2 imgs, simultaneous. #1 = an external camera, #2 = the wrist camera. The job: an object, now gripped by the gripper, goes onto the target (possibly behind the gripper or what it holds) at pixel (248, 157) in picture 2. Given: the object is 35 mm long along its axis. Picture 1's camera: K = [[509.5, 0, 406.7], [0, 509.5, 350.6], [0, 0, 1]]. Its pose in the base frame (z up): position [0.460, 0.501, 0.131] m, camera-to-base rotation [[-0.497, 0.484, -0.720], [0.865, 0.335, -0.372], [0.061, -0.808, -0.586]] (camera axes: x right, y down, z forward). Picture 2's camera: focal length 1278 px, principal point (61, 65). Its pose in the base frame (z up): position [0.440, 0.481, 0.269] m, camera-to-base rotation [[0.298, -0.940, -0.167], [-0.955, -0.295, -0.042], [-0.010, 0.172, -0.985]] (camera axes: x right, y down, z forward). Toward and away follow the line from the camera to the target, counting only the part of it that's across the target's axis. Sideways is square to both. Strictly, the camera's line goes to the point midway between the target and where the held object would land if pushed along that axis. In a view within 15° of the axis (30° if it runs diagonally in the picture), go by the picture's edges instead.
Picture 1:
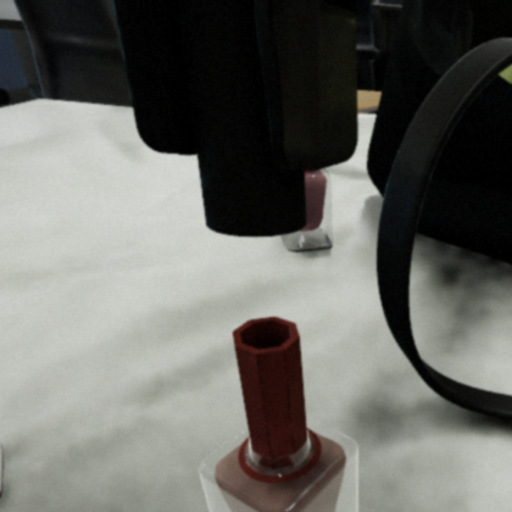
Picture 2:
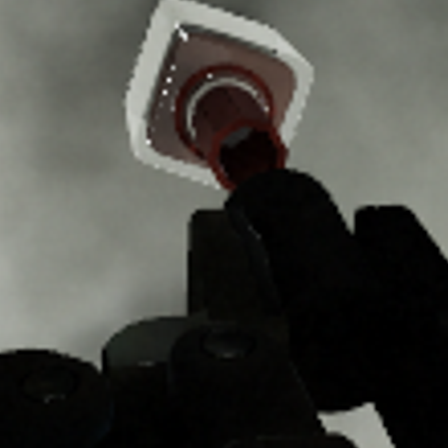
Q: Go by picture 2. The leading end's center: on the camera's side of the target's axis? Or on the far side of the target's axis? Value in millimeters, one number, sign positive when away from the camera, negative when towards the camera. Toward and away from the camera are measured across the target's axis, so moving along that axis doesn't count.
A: +4.8
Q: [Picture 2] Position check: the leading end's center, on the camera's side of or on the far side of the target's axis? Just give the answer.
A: Far side
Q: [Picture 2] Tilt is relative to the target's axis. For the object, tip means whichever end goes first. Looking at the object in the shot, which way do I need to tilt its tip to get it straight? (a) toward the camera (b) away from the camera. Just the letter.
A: b
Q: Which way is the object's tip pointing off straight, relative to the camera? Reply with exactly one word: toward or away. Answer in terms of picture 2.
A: toward
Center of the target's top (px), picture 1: (266, 334)
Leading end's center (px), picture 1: (257, 224)
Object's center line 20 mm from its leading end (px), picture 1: (247, 97)
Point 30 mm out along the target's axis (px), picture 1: (246, 174)
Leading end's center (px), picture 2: (277, 223)
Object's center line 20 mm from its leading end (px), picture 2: (307, 291)
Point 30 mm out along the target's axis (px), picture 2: (278, 212)
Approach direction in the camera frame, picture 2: [0.01, -0.17, 0.99]
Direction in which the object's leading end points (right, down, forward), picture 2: [-0.03, -0.31, 0.95]
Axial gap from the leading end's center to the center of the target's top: 19.9 mm
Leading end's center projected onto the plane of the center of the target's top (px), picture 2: (257, 186)
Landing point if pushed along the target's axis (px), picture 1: (268, 320)
